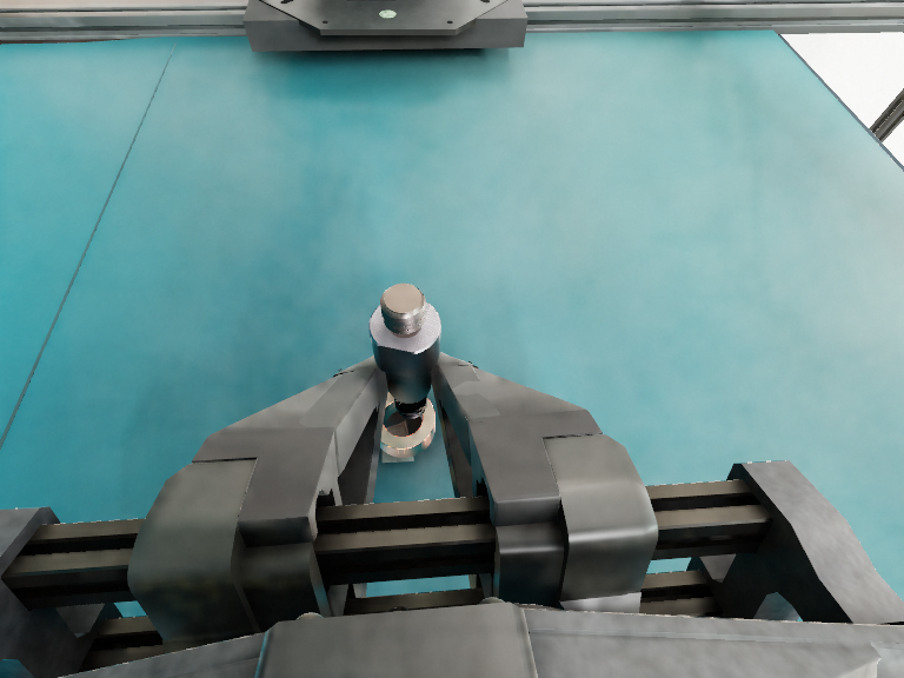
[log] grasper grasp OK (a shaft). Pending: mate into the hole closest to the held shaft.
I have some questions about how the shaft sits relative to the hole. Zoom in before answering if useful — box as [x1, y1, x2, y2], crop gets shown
[340, 340, 470, 470]
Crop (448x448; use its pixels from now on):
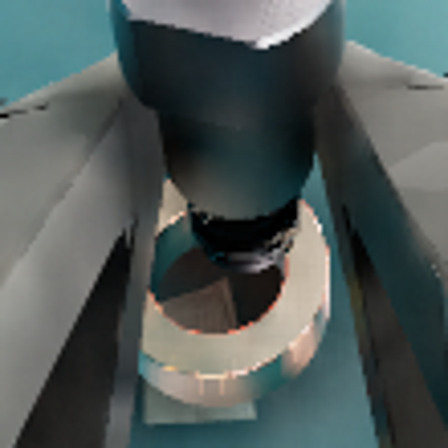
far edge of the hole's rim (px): [209, 205]
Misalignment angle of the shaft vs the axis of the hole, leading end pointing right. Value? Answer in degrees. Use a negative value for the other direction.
-1
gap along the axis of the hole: 6 mm
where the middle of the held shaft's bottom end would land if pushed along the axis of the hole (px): [250, 250]
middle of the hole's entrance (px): [217, 267]
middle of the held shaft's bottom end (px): [247, 228]
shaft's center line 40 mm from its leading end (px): [232, 41]
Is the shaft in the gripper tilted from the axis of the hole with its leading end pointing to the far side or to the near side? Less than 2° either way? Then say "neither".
neither
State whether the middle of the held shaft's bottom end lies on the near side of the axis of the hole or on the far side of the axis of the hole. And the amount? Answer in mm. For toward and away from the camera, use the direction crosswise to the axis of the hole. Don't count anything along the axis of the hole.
far side, 1 mm
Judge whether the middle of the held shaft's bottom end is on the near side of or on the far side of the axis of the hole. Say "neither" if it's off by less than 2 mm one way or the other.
neither
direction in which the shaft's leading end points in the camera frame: [-0.04, 0.53, 0.84]
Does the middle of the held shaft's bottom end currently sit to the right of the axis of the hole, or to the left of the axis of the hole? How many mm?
right, 4 mm
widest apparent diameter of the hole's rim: 139 px
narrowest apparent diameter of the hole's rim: 127 px
